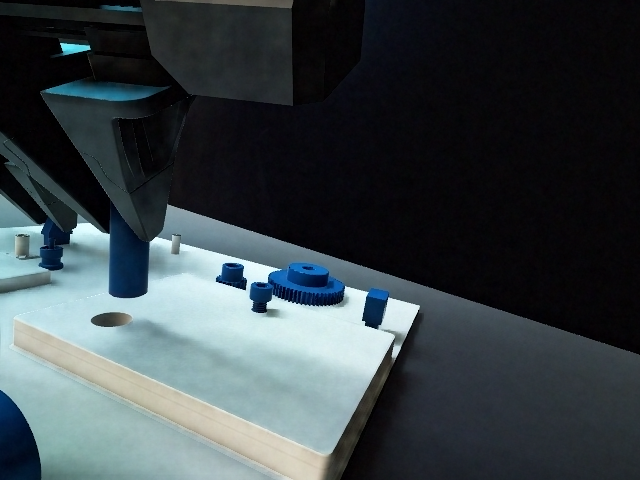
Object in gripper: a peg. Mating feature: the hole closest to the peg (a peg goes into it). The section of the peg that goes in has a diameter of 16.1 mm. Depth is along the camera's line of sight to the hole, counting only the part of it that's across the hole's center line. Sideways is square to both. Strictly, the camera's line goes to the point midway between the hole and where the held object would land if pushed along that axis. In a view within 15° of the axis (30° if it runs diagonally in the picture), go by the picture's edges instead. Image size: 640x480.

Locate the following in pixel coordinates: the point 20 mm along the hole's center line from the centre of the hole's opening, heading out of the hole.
(114, 277)

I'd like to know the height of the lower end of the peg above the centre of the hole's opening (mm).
13.8 mm

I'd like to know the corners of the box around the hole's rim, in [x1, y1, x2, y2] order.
[90, 312, 132, 326]

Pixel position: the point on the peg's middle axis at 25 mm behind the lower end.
(130, 239)

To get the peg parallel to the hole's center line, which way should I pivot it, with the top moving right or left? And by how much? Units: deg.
right, 2 degrees

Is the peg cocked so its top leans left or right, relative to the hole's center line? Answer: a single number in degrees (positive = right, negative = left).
-2

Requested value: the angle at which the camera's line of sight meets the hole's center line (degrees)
67 degrees

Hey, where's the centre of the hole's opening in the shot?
(112, 319)

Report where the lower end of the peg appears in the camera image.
(128, 292)

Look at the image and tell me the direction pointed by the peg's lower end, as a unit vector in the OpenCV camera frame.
[-0.14, 0.97, 0.20]

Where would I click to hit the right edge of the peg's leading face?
(147, 291)

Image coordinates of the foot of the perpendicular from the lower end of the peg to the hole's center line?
(113, 290)

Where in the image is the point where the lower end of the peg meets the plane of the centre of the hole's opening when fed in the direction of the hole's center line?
(126, 320)

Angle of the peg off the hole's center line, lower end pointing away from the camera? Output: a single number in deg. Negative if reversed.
1

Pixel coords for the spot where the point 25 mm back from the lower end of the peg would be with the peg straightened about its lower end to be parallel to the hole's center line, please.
(132, 239)

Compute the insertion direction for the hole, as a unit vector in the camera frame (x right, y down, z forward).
[-0.15, 0.97, 0.16]
